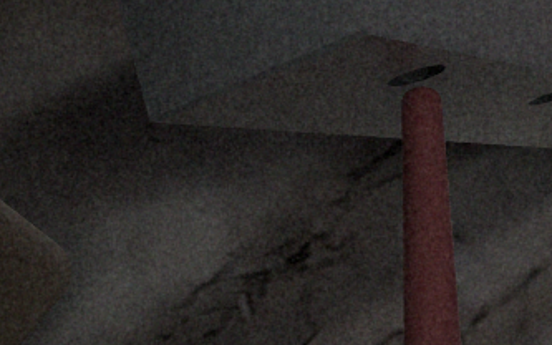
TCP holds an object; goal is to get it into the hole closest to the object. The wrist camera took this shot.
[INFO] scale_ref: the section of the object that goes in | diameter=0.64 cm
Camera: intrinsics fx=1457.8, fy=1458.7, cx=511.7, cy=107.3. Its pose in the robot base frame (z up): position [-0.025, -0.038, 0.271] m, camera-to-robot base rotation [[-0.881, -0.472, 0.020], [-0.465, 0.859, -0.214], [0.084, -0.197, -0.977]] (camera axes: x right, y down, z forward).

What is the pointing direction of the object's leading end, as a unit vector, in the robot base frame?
[0.47, -0.81, -0.35]

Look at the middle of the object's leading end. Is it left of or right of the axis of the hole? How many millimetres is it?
left, 0.1 mm

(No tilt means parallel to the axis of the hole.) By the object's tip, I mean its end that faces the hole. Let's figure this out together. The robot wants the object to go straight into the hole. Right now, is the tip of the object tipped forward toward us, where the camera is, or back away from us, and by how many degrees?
Back away from us, 22 degrees.

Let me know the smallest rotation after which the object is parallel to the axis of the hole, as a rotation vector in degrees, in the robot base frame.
[-15, -15, 14]

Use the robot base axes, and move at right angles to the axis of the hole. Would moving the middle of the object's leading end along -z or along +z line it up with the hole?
-z

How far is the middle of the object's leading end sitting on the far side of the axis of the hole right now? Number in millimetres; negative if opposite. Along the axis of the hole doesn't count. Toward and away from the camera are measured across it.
-3.4

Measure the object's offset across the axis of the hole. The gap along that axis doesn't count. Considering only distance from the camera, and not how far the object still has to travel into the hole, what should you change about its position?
Move it farther from the camera
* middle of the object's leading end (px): (421, 94)
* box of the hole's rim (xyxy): [387, 65, 445, 86]
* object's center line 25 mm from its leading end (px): (429, 289)
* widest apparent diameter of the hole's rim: 61 px
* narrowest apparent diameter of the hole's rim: 12 px
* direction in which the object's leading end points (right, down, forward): [-0.07, -0.85, 0.53]
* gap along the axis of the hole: 3.0 mm
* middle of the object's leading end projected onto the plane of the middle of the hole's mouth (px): (414, 70)
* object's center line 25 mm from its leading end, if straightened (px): (483, 300)
